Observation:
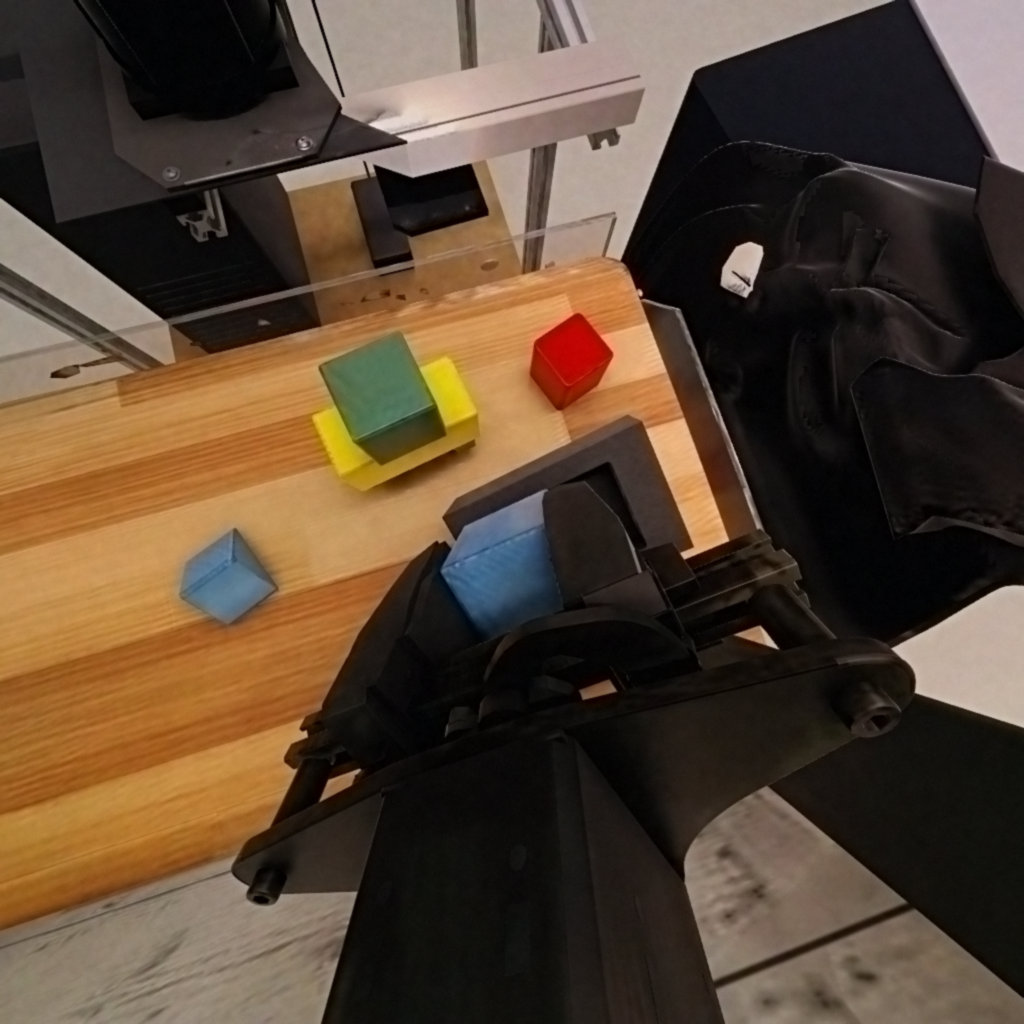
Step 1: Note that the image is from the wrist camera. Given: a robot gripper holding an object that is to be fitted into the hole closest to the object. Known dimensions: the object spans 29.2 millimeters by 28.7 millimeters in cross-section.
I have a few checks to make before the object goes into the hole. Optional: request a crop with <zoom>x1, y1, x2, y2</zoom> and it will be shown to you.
<zoom>330, 330, 690, 690</zoom>
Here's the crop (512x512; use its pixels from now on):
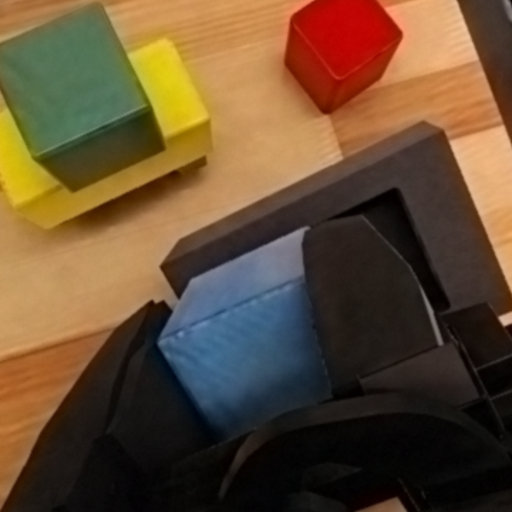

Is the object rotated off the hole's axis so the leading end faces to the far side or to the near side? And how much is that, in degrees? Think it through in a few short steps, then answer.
If it were straight, the object would be seen about 23° from end-on
It's seen about 24° from end-on
Its rear end leans 24 - 23 = 1° to the far side, so its leading end points to the near side
Answer: near side, 1°

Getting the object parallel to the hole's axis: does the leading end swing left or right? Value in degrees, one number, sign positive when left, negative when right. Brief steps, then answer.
Leading end at (277, 307)
30 mm back along its center line: (266, 379)
If it were straight, that would be at (269, 376)
The difference has a component of 2.8 px left
At about 5.85 px/mm, that's 2.8 / 5.85 = 0.5 mm
Its rear end leans asin(0.5 / 30) = 1° that way, so its leading end points right
Answer: +1
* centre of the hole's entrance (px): (359, 277)
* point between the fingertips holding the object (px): (260, 311)
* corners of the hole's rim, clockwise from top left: (266, 247), (398, 185), (452, 307), (325, 360)
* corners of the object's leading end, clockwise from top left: (188, 278), (310, 223), (365, 337), (248, 383)
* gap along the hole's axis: 19.2 mm
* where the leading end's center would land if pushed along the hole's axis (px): (281, 277)
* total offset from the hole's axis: 19.5 mm
